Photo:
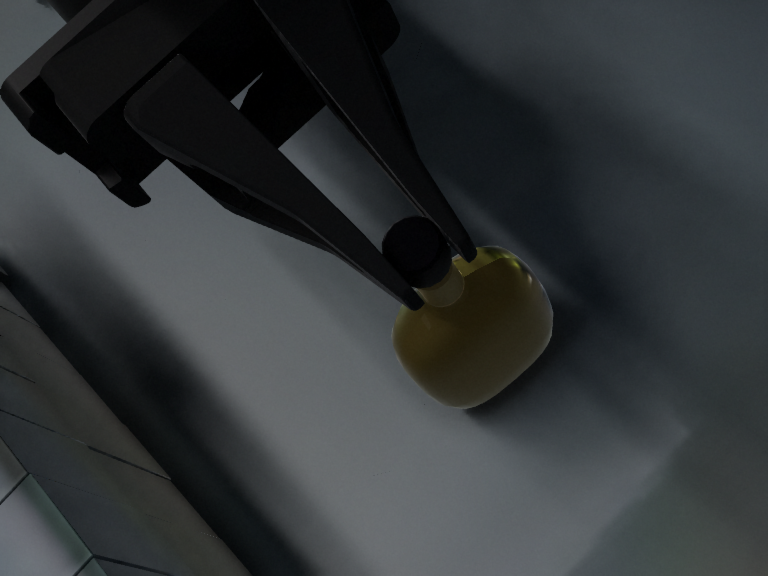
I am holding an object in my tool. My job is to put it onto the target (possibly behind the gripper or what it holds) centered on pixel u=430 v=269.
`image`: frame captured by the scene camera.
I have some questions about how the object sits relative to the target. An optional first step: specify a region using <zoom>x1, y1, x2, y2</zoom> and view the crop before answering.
<zoom>390, 200, 500, 310</zoom>
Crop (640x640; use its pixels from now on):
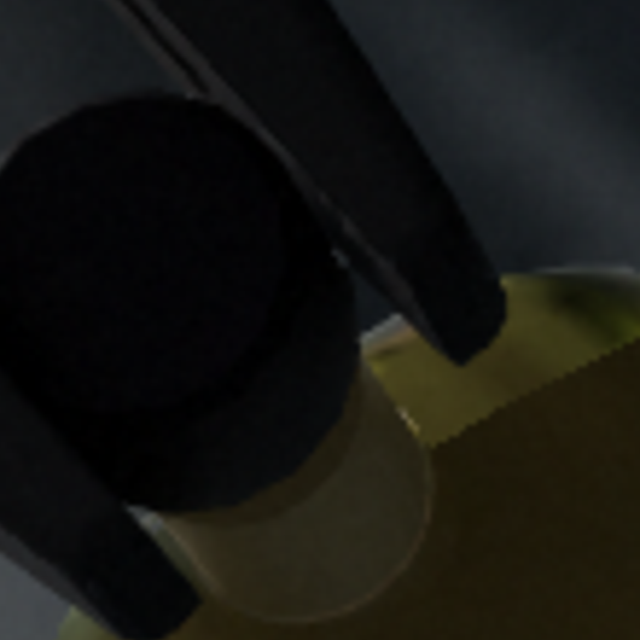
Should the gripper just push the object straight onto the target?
No. Swing the object's tail end 6° to the left and 8° toward the top of the picture, pivoting on its bottom. Then slide it straight on.
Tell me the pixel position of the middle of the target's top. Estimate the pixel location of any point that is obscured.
(236, 405)
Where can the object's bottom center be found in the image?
(188, 346)
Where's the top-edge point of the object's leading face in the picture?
(181, 177)
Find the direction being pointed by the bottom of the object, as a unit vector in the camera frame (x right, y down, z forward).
[0.22, 0.24, 0.95]
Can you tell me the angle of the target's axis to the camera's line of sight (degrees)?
28
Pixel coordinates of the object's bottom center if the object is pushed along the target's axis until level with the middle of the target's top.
(233, 406)
